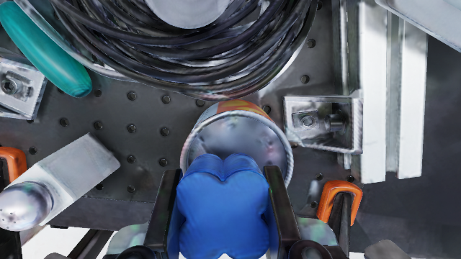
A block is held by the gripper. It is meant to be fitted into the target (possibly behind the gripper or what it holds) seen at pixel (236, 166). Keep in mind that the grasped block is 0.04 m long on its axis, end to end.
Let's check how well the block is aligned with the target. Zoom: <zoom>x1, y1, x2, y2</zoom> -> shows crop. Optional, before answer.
<zoom>110, 49, 320, 259</zoom>
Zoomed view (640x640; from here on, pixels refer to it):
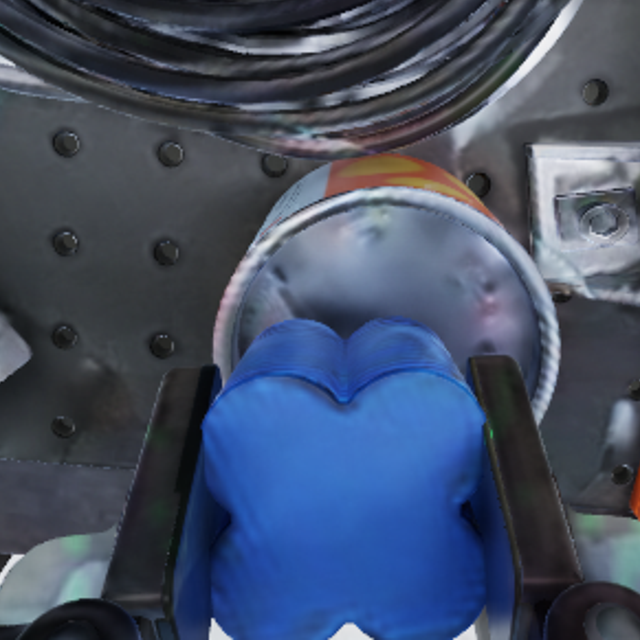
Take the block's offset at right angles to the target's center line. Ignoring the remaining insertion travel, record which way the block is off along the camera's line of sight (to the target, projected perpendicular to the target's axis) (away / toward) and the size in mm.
Away, 7.9 mm
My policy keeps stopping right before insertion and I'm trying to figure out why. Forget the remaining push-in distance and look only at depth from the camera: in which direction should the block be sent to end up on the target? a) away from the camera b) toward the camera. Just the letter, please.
b
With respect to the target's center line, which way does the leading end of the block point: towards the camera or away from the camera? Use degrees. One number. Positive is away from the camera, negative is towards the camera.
10
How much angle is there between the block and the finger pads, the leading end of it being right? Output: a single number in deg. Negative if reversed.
0
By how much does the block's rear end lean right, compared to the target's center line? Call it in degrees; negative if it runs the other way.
1
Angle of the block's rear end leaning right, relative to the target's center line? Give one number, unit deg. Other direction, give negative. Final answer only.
1
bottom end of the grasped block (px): (347, 419)
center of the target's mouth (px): (386, 358)
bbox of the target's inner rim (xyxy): [232, 207, 539, 494]
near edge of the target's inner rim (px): (379, 206)
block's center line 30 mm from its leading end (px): (346, 484)
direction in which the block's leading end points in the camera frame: [-0.02, -0.07, 1.00]
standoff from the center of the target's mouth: 7.9 mm
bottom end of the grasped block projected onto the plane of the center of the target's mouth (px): (347, 399)
